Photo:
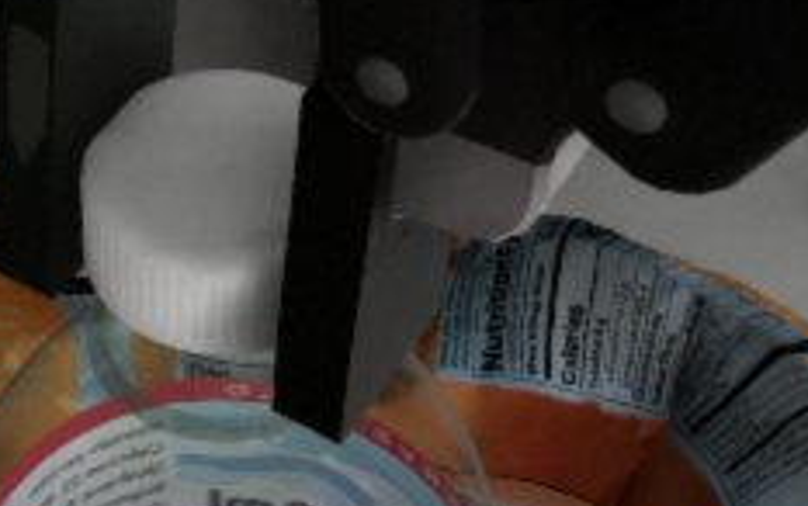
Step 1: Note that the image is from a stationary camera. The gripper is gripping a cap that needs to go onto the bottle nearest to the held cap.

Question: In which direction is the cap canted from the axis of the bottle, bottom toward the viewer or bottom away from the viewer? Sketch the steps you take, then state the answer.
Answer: Bottom at (222, 241)
10 mm back along its center line: (223, 172)
If it were straight, that would be at (221, 166)
The difference has a component of 5.5 px toward the viewer
At about 7.35 px/mm, that's 5.5 / 7.35 = 0.7 mm
Its upper end leans asin(0.7 / 10) = 4° that way, so its bottom points away from the viewer
So: Away
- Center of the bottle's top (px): (222, 324)
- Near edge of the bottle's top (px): (223, 434)
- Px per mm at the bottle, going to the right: 9.9
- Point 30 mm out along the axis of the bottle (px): (220, 103)
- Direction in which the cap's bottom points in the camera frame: [0.08, 0.71, 0.70]

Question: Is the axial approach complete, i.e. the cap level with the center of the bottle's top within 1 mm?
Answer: No
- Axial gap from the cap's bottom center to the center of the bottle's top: 12.5 mm
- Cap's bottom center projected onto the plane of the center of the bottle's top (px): (223, 327)
